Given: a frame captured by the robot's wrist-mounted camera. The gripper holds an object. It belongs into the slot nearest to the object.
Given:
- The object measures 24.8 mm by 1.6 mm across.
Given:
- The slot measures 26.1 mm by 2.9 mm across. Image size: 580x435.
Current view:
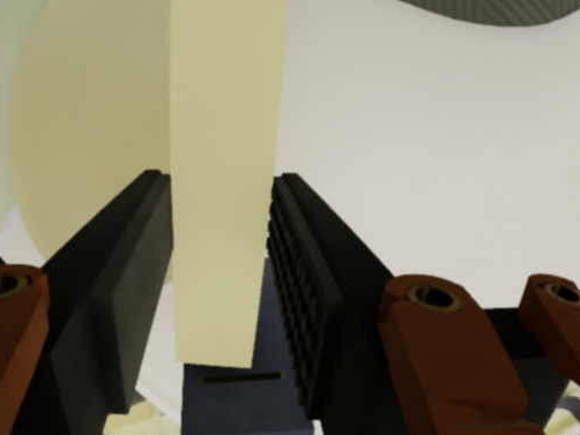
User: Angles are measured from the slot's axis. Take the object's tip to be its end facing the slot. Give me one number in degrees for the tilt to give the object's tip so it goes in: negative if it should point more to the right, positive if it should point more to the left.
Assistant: -5.2°

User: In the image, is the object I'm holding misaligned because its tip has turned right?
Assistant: No

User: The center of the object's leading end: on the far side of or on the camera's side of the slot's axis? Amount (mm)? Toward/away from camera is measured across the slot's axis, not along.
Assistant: 2.3 mm to the far side

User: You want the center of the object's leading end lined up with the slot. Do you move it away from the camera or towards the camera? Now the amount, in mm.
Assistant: 2.3 mm towards

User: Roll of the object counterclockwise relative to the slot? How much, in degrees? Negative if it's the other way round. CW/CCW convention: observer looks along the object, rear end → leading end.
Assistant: -5.5

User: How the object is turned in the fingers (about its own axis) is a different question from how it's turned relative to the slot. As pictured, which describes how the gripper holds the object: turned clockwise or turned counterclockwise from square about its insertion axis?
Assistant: It's held turned clockwise from square.

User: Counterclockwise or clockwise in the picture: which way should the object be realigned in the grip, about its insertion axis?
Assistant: counterclockwise

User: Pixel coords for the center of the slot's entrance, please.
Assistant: (242, 378)

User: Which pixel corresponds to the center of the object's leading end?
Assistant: (213, 364)

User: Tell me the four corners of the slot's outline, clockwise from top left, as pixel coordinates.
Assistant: (203, 376), (280, 372), (281, 378), (203, 383)

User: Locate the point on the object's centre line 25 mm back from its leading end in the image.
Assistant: (215, 307)

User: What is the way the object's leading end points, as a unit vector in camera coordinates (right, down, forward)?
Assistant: [-0.03, 0.84, 0.54]

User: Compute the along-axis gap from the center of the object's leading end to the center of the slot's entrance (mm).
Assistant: 5.3

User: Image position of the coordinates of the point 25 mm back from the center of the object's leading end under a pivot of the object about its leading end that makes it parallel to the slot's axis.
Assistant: (208, 307)

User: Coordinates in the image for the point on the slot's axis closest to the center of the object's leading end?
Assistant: (241, 367)

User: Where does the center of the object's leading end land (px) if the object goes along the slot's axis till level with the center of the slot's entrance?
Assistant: (214, 374)
